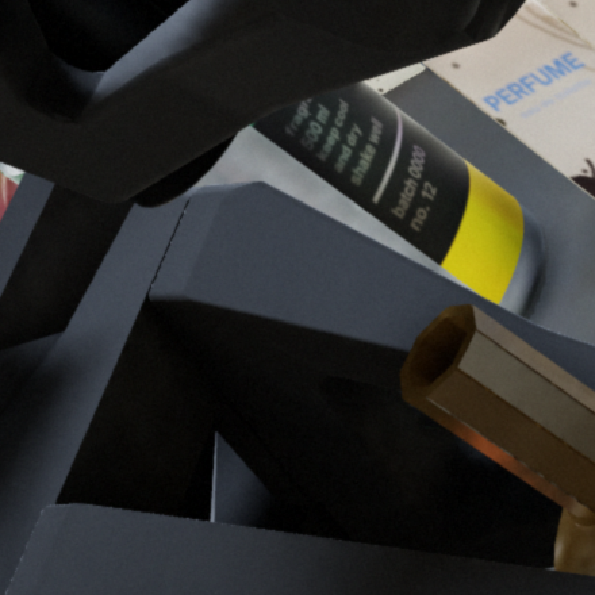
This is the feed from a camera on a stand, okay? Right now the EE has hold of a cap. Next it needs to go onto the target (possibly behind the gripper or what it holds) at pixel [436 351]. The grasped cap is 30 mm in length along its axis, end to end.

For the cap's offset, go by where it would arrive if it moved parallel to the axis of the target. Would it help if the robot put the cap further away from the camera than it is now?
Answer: No

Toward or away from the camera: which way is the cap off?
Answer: Away from the camera

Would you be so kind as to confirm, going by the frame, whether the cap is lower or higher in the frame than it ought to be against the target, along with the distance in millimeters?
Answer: Higher, 2.7 mm

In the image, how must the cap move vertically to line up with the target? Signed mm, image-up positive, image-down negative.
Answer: -2.7 mm

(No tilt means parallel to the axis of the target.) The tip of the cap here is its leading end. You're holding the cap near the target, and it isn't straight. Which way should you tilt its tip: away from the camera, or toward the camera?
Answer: toward

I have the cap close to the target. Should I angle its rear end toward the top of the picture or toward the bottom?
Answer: Bottom

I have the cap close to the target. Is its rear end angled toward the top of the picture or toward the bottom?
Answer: Top

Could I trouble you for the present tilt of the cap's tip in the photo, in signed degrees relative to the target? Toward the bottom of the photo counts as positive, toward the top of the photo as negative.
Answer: +3°
